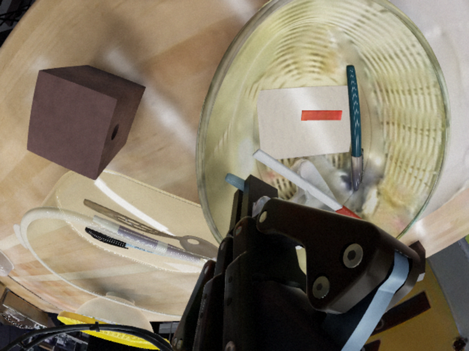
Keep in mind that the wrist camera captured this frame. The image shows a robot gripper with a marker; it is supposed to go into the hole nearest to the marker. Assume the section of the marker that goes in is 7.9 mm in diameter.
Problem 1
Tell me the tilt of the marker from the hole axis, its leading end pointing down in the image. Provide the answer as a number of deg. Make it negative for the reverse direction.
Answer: -7
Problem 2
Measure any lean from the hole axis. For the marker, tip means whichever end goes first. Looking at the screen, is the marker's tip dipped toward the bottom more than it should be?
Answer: No
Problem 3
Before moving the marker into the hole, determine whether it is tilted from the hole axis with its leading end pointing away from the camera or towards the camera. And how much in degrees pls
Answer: 6° away
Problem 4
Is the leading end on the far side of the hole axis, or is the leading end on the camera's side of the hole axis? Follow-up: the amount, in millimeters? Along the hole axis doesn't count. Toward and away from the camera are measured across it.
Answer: Hard to tell from this view: somewhere between 4.0 mm to the camera's side and 7.0 mm to the far side. A closer look or another angle would help.
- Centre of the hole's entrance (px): (115,131)
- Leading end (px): (225,175)
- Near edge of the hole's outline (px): (113,130)
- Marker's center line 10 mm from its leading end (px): (239,183)
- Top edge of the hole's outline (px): (118,123)
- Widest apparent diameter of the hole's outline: 18 px
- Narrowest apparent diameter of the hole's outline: 4 px
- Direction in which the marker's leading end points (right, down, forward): [-0.86, -0.47, -0.20]
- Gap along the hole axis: 71.4 mm
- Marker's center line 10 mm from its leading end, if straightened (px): (240,181)
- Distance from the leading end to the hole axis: 3.0 mm
